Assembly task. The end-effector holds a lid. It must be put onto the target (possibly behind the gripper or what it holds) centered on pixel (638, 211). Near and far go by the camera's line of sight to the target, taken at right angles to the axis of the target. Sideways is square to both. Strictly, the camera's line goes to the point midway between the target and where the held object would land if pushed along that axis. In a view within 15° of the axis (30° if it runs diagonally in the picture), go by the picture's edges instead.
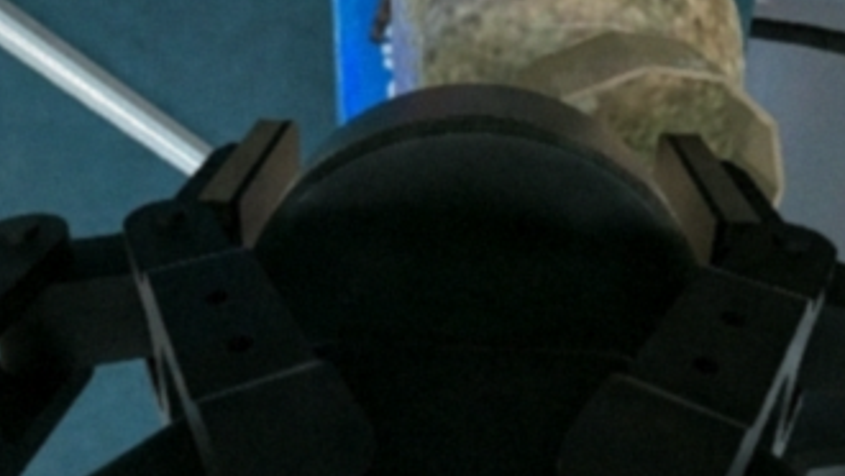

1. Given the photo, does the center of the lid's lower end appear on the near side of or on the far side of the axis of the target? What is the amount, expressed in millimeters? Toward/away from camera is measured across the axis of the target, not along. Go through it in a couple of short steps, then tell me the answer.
Leading end at [472, 276], target at [638, 211]
Gap along the axis ≈ 13.7 mm
Pushed straight on, it lands at [456, 228]
Its miss has a component of 69.6 px to the near side
Scale that way ≈ 4.39 px/mm
Offset = 69.6 / 4.39 = 15.9 mm
Answer: near side, 15.9 mm
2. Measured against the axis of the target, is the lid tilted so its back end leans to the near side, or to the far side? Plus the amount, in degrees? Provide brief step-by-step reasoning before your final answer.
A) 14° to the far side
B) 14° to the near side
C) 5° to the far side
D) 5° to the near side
Leading end at [472, 276]
10 mm back along its center line: [471, 308]
If it were straight, that would be at [486, 317]
The difference has a component of 12.9 px to the near side
At about 5.11 px/mm, that's 12.9 / 5.11 = 2.5 mm
Its back end leans asin(2.5 / 10) = 14° that way, so its leading end points to the far side
Answer: B
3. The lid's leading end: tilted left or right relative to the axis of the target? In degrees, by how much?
right, 7°
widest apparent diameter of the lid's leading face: 404 px
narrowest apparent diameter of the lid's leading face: 361 px
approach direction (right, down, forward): [-0.19, -0.45, 0.87]
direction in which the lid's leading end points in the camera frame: [0.04, -0.30, 0.95]
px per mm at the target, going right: 5.5
